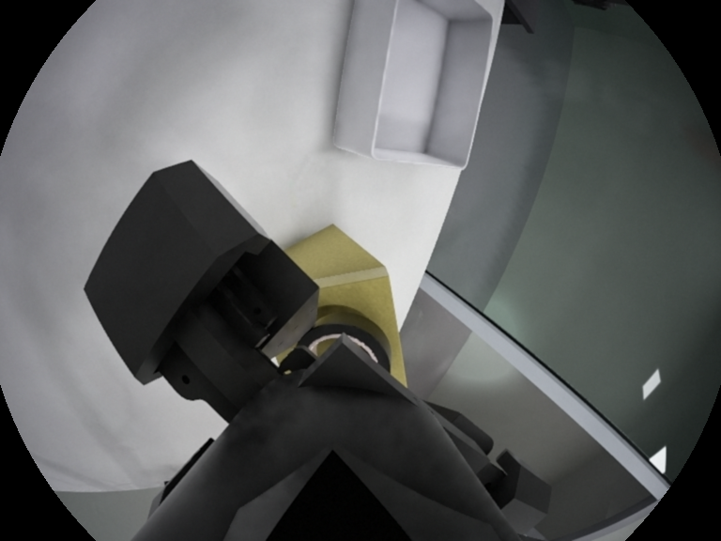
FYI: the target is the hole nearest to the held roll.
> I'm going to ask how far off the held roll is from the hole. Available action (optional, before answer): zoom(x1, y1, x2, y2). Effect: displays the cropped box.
zoom(280, 240, 480, 440)
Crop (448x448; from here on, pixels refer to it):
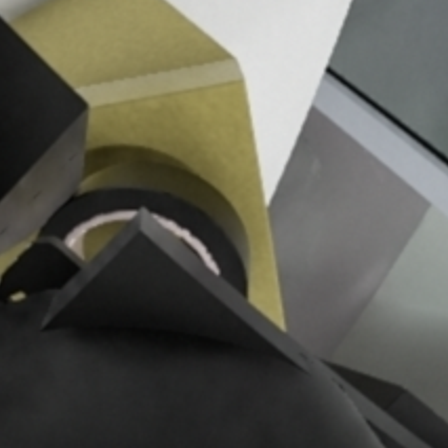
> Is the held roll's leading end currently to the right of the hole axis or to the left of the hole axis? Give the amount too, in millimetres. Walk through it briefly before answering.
Leading end at [150, 255], hole at [126, 240]
Gap along the axis ≈ 3.8 mm
Pushed straight in, it lands at [151, 248]
Its miss has a component of 25.9 px to the right
Scale that way ≈ 3.63 px/mm
Offset = 25.9 / 3.63 = 7.1 mm
Answer: 7.1 mm right
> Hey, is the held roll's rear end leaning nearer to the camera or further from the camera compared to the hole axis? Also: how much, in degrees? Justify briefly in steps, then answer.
Leading end at [150, 255]
10 mm back along its center line: [143, 272]
If it were straight, that would be at [147, 274]
The difference has a component of 0.7 px nearer to the camera
At about 3.31 px/mm, that's 0.7 / 3.31 = 0.2 mm
Its rear end leans asin(0.2 / 10) = 1° that way, so its leading end points further from the camera
Answer: 1 degree nearer
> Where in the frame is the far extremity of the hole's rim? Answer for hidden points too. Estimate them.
[111, 319]
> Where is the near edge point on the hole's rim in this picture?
[144, 146]
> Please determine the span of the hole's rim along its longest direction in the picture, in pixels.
201
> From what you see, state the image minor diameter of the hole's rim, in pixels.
175
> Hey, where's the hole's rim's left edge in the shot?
[29, 218]
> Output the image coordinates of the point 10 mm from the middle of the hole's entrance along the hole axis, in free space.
[122, 257]
